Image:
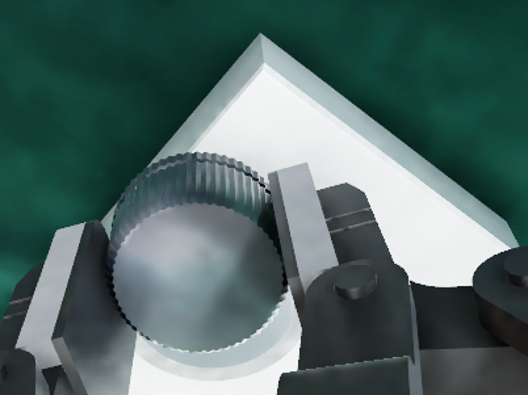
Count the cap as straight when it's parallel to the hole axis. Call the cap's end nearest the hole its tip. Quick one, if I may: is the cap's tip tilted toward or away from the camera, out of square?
Away
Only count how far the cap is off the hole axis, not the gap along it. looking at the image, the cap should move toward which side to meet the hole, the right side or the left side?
the right side
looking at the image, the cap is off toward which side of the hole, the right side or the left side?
the left side
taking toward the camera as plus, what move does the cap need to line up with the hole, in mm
-18.7 mm
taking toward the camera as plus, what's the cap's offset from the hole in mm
+18.7 mm
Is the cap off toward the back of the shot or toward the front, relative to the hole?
Toward the front
